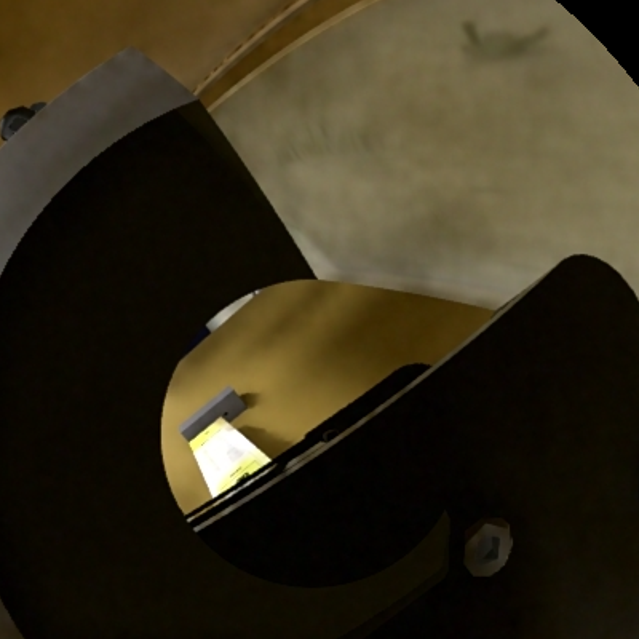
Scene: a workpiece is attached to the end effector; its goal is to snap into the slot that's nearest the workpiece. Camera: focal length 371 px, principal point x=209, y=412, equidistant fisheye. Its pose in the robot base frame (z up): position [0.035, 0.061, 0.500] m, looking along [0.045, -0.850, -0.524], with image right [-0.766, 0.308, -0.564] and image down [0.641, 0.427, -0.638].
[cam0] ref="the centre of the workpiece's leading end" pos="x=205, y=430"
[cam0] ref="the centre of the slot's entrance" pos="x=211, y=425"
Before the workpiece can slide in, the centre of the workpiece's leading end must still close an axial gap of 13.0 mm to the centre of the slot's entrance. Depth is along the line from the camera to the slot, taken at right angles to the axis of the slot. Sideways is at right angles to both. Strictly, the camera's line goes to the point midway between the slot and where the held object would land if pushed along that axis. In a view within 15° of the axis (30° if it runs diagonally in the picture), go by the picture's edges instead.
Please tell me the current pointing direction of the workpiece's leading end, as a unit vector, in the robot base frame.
[0.07, -0.94, -0.35]
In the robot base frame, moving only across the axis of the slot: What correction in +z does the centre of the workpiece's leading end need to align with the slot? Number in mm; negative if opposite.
-4
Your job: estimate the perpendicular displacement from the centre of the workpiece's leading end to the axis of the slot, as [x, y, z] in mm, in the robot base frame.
[-6.3, 1.1, -3.9]
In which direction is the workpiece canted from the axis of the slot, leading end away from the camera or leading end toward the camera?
away
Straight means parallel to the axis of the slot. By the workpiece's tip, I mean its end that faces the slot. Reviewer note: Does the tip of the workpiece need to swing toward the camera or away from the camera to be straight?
The tip needs to swing 4.7° toward the camera.
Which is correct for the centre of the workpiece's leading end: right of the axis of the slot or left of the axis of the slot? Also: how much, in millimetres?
left, 7 mm
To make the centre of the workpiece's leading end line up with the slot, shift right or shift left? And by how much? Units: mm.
right, 7 mm
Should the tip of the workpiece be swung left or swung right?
It should be swung right.
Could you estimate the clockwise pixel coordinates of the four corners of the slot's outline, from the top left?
x=194, y=437, x=226, y=411, x=228, y=413, x=196, y=439
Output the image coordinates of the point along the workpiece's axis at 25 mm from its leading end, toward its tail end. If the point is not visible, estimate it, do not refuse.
x=209, y=435
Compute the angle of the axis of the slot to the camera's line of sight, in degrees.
17.4°
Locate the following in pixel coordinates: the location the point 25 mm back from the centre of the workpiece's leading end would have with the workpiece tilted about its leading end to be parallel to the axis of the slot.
x=209, y=438
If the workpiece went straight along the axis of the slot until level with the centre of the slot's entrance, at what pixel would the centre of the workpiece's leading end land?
x=203, y=426
